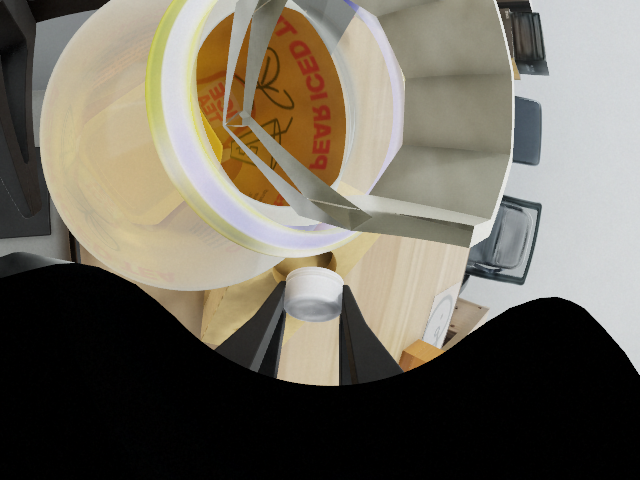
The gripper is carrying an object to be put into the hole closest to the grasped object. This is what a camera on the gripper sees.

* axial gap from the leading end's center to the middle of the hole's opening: 7.1 mm
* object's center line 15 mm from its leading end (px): x=312, y=309
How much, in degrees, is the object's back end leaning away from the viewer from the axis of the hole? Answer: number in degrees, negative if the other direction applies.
9
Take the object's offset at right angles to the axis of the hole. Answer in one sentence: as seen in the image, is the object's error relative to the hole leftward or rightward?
Its error is rightward.
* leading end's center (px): x=314, y=283
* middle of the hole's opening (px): x=305, y=269
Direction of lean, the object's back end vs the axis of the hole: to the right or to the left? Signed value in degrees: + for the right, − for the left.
-15
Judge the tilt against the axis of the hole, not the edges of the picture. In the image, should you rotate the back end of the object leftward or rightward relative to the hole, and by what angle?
Rightward, 15°
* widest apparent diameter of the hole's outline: 65 px
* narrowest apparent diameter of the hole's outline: 46 px
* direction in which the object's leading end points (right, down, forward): [0.06, -0.75, 0.66]
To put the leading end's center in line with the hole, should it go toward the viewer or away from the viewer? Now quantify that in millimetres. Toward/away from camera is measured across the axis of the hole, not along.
toward, 4.6 mm
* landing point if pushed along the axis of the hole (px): x=312, y=274
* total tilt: 17°
